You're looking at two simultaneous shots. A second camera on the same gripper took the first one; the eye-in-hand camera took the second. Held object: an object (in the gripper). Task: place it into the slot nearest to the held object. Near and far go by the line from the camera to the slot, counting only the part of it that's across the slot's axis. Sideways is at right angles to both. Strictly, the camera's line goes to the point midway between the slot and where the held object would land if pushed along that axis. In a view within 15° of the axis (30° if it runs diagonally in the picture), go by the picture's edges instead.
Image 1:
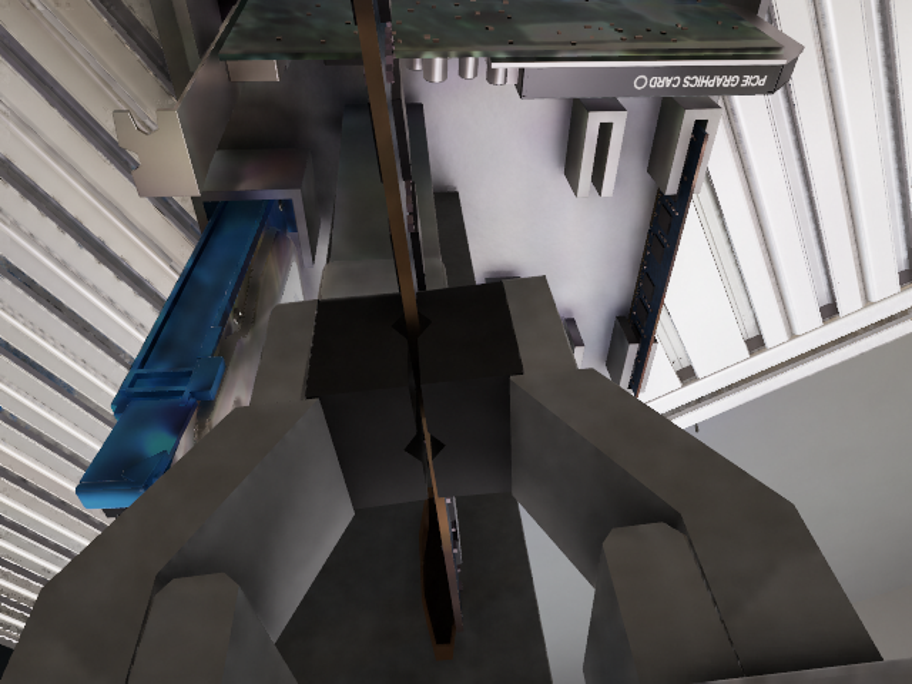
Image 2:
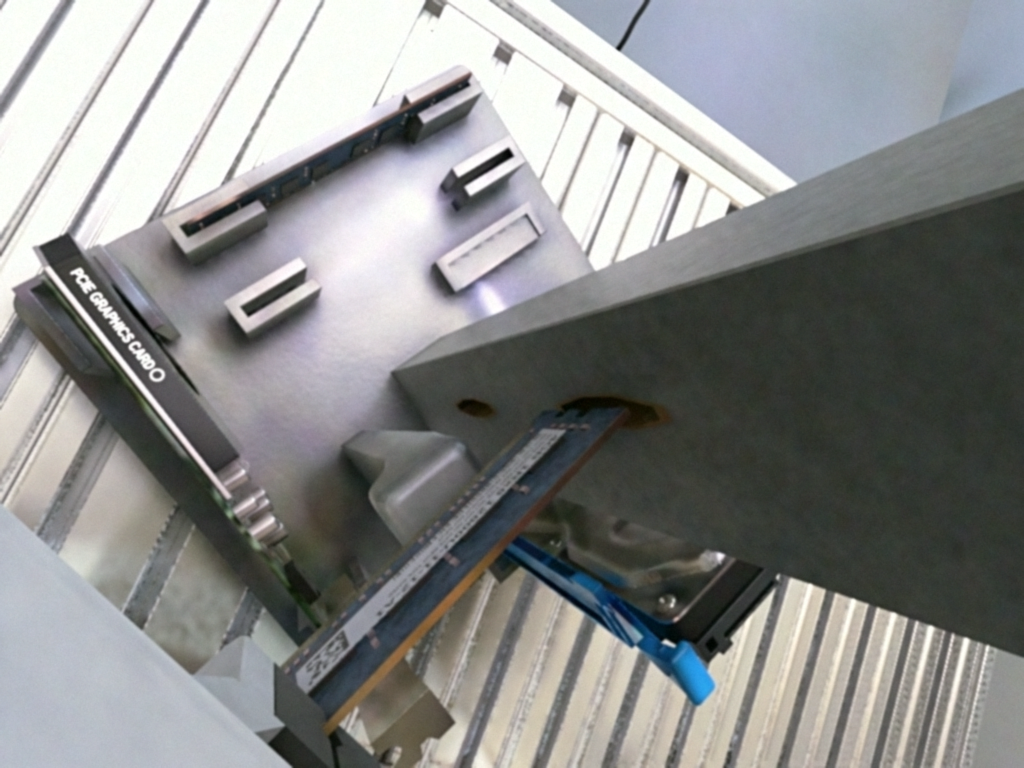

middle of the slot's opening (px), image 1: [438, 563]
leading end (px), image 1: [453, 557]
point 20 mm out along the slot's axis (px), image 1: [437, 505]
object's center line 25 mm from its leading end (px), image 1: [443, 485]
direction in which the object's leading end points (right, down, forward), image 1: [0.07, 0.74, 0.67]
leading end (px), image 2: [581, 411]
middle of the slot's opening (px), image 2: [603, 411]
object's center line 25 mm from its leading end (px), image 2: [483, 510]
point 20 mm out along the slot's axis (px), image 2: [522, 478]
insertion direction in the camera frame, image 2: [0.76, -0.57, 0.31]
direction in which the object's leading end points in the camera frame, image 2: [0.69, -0.64, 0.34]
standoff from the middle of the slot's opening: 4.3 mm
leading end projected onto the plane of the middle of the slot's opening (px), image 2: [598, 398]
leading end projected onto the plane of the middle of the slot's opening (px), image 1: [453, 568]

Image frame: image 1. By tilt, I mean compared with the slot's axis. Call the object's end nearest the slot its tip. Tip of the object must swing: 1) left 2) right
1

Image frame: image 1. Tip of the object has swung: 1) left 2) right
2

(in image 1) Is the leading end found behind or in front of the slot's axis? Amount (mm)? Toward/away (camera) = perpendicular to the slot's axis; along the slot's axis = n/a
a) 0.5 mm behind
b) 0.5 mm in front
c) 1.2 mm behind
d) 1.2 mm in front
d

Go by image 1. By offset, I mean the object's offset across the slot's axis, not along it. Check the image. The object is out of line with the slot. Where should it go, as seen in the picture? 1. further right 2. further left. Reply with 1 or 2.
2

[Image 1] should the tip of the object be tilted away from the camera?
no

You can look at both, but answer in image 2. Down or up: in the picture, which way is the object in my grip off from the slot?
up

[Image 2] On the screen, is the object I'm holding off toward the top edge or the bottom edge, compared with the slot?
top

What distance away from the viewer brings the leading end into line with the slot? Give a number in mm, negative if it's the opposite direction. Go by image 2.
2.3

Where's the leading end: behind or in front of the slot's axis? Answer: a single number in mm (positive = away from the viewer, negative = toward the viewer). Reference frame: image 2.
-2.3
